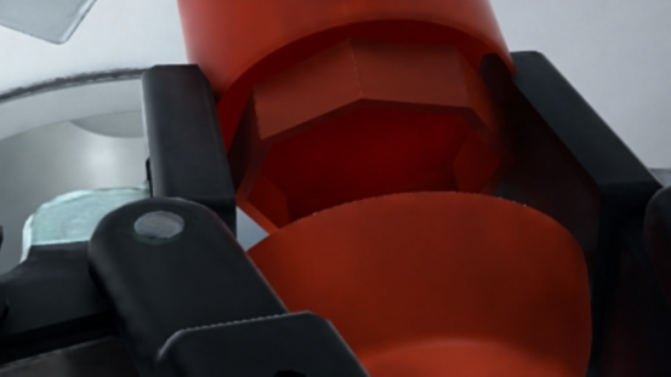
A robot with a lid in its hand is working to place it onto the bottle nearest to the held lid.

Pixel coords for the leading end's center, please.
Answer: [394, 296]

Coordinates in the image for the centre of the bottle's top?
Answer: [372, 181]

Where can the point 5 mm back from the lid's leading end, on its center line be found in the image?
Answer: [403, 342]

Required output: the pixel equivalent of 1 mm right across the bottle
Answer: 9.7

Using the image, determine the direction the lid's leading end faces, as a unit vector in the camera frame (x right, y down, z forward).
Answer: [-0.01, -0.75, 0.66]

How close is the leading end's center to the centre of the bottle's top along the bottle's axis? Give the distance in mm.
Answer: 16.6 mm

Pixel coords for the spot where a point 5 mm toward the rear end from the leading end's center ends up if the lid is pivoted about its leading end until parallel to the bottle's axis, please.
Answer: [403, 342]

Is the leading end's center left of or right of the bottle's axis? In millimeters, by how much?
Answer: 0.1 mm left

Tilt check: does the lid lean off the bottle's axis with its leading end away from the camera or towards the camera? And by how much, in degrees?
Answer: 1° away

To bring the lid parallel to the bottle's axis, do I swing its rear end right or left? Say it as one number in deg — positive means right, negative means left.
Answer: 0

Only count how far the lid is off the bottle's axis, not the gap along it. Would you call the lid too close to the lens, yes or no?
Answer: Yes

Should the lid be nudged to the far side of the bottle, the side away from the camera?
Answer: Yes

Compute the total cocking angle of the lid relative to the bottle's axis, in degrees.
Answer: 1
